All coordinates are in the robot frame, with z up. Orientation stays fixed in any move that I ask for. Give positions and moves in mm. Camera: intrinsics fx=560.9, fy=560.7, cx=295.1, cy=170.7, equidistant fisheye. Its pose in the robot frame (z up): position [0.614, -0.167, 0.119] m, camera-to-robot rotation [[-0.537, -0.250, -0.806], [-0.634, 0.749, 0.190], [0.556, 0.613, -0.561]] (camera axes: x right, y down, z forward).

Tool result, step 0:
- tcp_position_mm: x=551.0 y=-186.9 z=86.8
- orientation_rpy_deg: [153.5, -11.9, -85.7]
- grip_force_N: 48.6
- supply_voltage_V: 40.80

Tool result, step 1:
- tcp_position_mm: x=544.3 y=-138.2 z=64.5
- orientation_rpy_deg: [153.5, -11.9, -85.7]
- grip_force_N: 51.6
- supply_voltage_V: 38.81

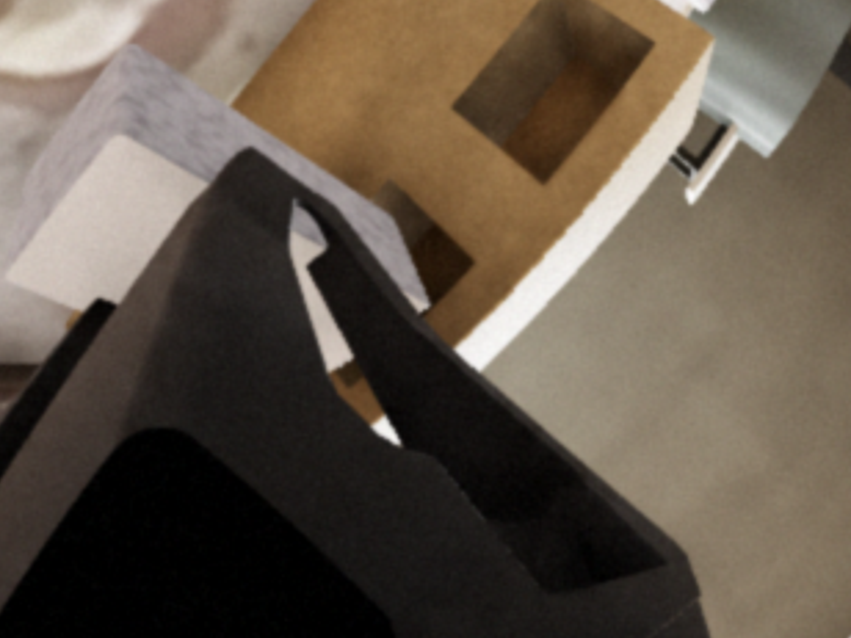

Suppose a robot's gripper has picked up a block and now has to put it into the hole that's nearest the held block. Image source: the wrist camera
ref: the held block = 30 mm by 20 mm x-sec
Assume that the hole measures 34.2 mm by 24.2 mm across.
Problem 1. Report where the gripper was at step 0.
x=551.0 y=-186.9 z=86.8
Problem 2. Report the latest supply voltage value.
38.81 V
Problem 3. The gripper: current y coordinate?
-138.2 mm
